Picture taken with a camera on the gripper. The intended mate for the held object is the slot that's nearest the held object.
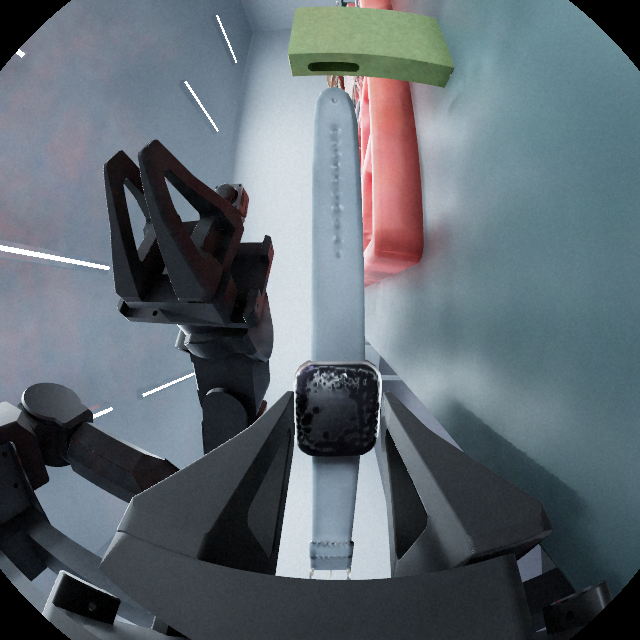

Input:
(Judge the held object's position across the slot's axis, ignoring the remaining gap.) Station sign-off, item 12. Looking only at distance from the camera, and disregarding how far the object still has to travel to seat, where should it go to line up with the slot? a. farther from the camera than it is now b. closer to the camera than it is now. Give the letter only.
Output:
b

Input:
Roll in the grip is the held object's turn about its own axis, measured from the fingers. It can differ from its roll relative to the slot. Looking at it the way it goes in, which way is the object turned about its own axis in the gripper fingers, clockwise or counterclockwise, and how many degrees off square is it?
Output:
3° clockwise

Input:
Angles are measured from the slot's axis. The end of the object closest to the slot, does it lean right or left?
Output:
It leans left.

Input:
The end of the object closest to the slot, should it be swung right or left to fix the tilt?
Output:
It should be swung right.

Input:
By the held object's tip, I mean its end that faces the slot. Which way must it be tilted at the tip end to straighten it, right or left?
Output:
right
